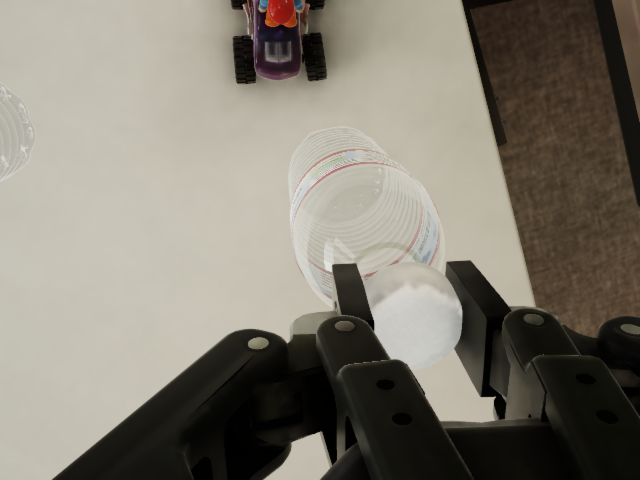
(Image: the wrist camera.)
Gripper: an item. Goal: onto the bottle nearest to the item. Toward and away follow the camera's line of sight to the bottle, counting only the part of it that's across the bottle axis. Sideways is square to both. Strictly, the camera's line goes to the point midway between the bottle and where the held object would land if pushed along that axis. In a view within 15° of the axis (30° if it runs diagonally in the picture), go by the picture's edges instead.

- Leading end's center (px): (404, 307)
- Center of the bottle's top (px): (392, 291)
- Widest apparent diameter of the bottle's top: 67 px
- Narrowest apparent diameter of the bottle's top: 60 px
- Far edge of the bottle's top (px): (405, 318)
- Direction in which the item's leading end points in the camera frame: [-0.06, -0.39, 0.92]
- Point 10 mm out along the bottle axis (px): (398, 304)
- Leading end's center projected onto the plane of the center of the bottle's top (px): (384, 265)
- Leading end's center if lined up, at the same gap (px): (413, 336)
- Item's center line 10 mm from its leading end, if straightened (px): (412, 323)
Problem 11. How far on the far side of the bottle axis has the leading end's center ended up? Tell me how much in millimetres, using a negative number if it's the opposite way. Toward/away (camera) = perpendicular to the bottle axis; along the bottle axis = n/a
-10
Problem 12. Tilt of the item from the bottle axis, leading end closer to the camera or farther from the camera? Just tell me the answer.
Closer
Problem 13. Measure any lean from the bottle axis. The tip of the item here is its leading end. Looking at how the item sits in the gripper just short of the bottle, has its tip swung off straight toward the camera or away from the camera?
Its tip has swung 3° toward the camera.
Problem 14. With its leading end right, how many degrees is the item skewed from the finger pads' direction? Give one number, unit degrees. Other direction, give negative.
0
